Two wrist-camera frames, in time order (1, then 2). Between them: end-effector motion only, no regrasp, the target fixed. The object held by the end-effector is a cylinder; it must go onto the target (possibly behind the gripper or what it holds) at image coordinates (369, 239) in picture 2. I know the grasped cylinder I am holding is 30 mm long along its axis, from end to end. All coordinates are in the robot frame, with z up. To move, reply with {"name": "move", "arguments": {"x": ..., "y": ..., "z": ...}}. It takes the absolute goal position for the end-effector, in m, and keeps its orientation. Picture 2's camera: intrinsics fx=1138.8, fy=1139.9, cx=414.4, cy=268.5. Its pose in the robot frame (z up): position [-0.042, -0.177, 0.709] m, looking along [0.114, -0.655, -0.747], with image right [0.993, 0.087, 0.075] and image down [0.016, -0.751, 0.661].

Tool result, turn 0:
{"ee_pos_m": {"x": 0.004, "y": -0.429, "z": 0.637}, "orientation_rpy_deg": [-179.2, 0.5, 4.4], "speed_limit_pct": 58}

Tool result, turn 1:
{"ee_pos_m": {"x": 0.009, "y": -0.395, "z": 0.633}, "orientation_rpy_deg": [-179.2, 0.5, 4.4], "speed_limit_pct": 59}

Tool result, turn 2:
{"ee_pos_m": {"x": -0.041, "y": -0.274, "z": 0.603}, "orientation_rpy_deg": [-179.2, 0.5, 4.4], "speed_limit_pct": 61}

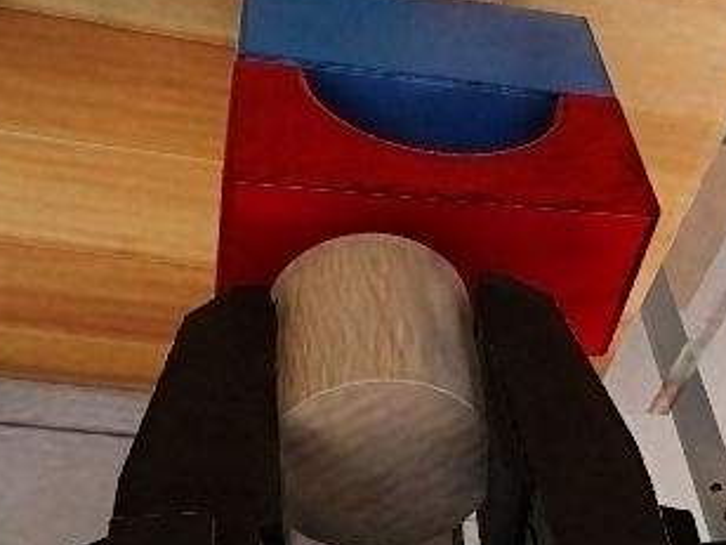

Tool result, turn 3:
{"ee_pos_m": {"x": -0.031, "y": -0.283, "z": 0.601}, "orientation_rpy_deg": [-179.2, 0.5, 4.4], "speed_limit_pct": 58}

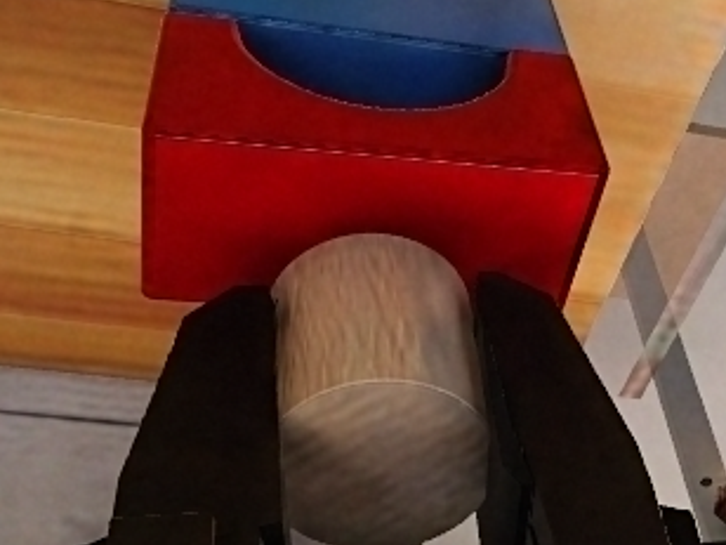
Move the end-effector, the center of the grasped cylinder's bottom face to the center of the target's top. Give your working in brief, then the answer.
Now at {"x": -0.031, "y": -0.283, "z": 0.601}
Move by {"x": 0.000, "y": 0.010, "z": -0.004}
x: -0.031 + 0.000 = -0.031
y: -0.283 + 0.010 = -0.273
z: 0.601 - 0.004 = 0.597
=> {"name": "move", "arguments": {"x": -0.031, "y": -0.273, "z": 0.597}}

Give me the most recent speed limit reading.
58%

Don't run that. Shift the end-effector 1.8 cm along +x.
{"name": "move", "arguments": {"x": -0.013, "y": -0.283, "z": 0.601}}

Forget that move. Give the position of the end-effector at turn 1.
{"x": 0.009, "y": -0.395, "z": 0.633}
